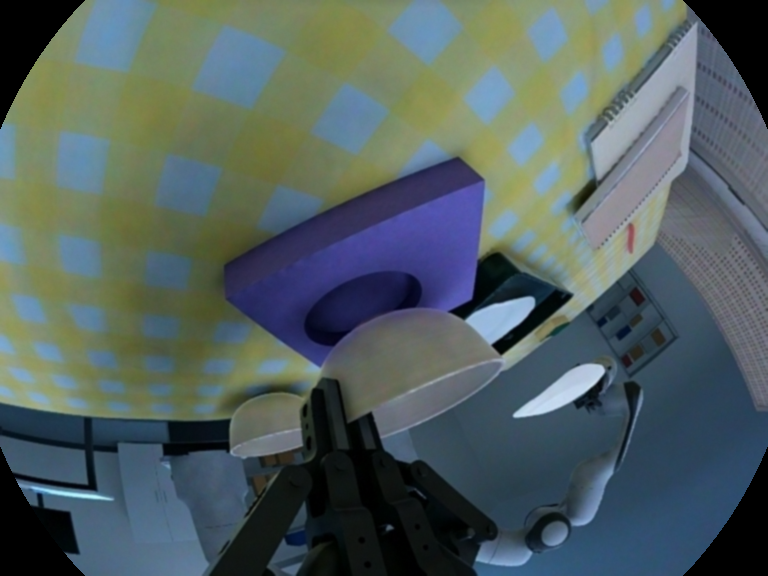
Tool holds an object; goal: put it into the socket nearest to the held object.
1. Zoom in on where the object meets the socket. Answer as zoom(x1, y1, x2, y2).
zoom(260, 240, 470, 450)
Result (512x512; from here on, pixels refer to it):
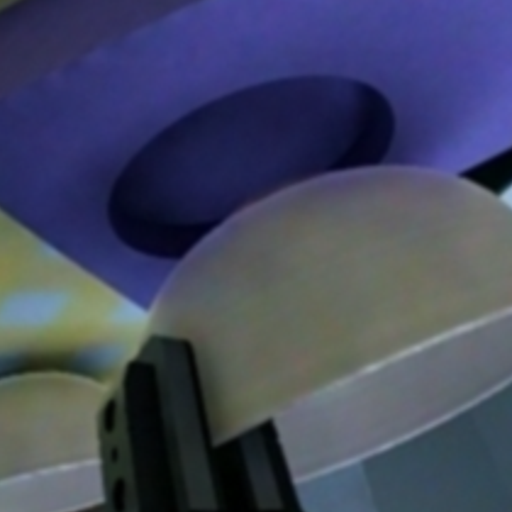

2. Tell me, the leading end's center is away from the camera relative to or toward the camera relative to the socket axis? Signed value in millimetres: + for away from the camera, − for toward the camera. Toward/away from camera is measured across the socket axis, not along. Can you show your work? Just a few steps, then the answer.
Leading end at [293, 223], socket at [257, 180]
Gap along the axis ≈ 14.8 mm
Pushed straight in, it lands at [274, 180]
Its miss has a component of 6.9 px away from the camera
Scale that way ≈ 1.72 px/mm
Offset = 6.9 / 1.72 = 4.0 mm
So: 4.0

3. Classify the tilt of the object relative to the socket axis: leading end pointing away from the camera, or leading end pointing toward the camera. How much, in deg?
Away, 2°
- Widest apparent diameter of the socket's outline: 304 px
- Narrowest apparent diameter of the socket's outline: 152 px
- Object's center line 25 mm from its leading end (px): [329, 302]
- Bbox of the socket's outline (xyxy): [107, 75, 394, 259]
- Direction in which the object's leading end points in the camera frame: [-0.37, -0.74, 0.56]
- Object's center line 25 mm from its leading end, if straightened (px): [329, 303]
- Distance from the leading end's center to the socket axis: 6.0 mm
